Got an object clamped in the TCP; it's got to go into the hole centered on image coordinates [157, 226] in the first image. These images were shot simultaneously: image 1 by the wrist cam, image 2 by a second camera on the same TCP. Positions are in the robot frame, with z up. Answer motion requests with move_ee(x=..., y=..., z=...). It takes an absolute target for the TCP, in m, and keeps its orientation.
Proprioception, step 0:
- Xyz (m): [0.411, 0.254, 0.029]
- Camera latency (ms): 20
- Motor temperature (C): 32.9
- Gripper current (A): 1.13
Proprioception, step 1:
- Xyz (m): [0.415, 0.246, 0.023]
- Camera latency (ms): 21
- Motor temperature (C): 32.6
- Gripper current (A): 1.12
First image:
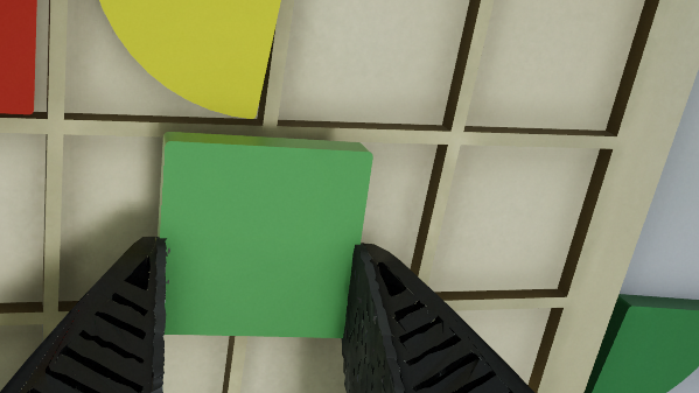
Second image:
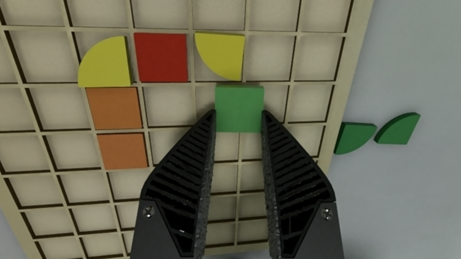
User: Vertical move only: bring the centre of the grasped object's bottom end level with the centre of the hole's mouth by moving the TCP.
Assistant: move_ee(x=0.415, y=0.246, z=0.010)
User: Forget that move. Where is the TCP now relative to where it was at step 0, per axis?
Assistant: [0.004, -0.008, -0.006]
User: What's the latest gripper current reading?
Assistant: 1.12 A
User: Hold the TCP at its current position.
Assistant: move_ee(x=0.415, y=0.246, z=0.023)
